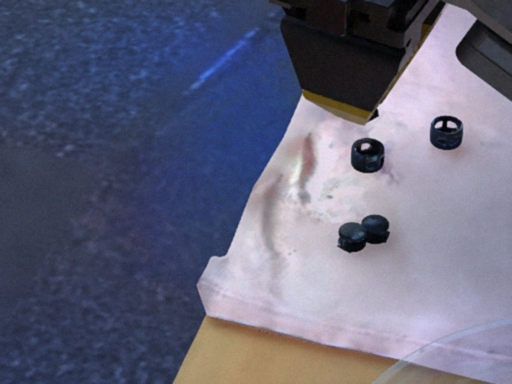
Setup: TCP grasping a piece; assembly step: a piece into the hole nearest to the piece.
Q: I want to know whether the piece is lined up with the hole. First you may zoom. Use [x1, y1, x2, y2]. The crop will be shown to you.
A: [320, 90, 420, 190]
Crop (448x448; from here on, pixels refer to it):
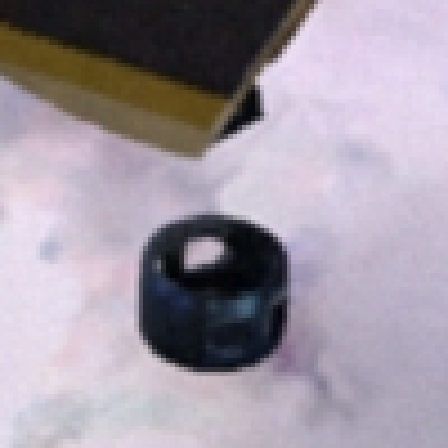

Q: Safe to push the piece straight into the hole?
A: No. Swing the piece's rear end 11.9° right and 2.9° toward the camera, pivoting on its bottom. Shift the piece 2.3 mm right and 7.5 mm toward the camera. Then push it straight in.
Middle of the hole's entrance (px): (215, 256)
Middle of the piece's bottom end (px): (203, 111)
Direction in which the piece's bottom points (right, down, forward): [0.19, 0.80, 0.56]
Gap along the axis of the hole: 14.0 mm
